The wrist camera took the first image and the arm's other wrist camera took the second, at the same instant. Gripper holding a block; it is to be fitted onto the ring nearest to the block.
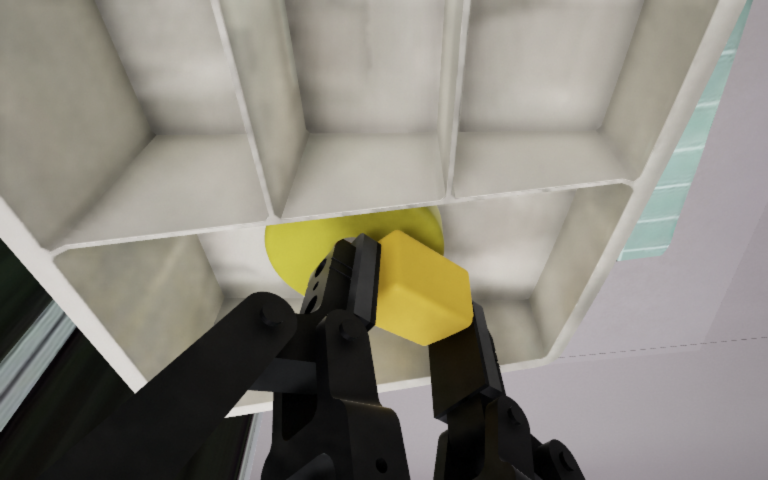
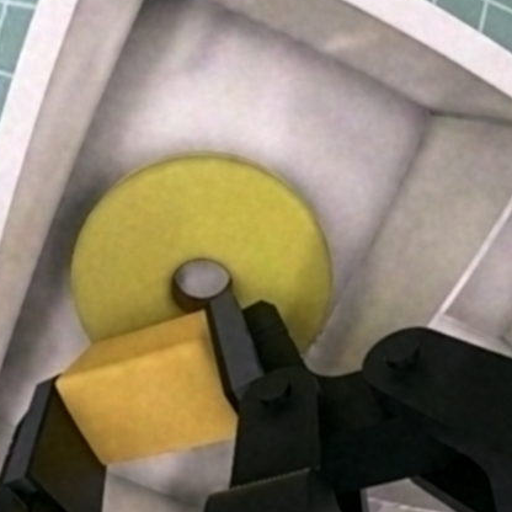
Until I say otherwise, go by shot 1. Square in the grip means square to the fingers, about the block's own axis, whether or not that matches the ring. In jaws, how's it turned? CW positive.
+6°
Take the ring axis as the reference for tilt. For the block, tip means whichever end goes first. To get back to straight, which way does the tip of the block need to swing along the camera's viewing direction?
Away from the camera
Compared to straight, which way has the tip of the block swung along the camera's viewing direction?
Toward the camera
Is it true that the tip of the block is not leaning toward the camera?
No
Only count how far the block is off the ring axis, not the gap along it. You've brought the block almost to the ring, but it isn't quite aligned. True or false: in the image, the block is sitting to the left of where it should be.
False
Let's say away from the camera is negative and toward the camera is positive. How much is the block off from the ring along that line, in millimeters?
+2 mm
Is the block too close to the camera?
Yes.
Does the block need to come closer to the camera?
No.
